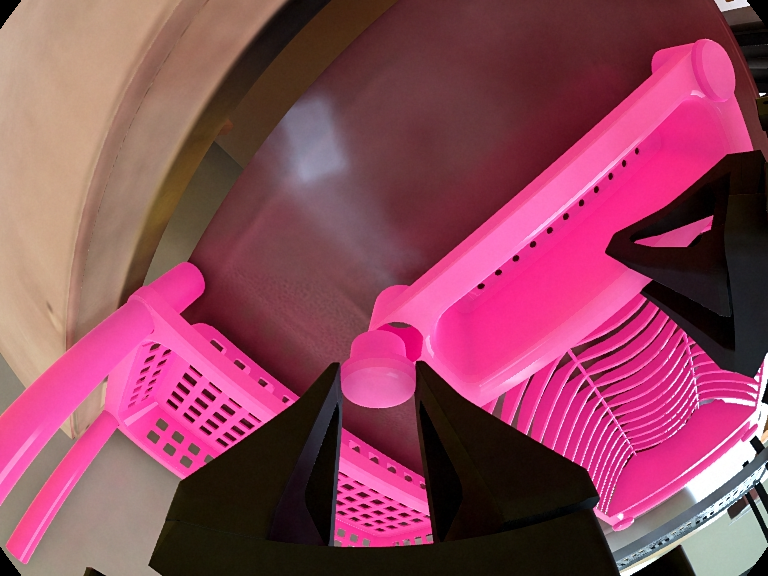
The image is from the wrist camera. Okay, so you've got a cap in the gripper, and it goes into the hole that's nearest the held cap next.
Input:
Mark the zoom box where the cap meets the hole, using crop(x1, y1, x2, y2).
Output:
crop(310, 270, 470, 430)
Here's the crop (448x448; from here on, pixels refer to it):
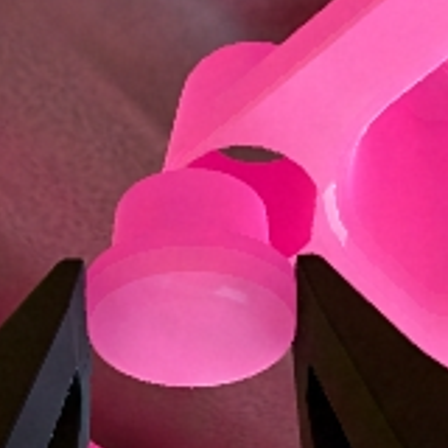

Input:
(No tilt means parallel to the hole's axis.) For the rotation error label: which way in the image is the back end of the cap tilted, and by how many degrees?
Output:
Right, 7.4°

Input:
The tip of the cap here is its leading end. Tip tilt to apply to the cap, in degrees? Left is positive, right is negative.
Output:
-7.4°

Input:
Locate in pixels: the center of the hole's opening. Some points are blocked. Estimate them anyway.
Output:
[245, 209]

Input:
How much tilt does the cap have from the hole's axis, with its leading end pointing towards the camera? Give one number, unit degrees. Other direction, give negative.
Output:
+10.5

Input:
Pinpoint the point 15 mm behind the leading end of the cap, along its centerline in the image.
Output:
[191, 304]

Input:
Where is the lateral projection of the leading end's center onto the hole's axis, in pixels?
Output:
[242, 245]

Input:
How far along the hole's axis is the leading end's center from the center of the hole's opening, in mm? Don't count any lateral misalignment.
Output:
9.0 mm

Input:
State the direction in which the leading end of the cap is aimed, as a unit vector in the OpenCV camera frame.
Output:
[-0.02, -0.61, 0.79]

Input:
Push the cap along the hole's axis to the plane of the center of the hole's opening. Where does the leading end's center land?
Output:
[197, 186]

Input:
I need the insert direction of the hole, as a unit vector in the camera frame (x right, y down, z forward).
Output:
[0.09, -0.44, 0.89]

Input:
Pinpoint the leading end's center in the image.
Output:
[190, 221]

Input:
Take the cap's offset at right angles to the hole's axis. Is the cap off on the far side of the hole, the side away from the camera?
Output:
No

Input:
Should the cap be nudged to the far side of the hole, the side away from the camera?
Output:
Yes

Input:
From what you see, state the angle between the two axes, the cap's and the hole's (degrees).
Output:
12.8
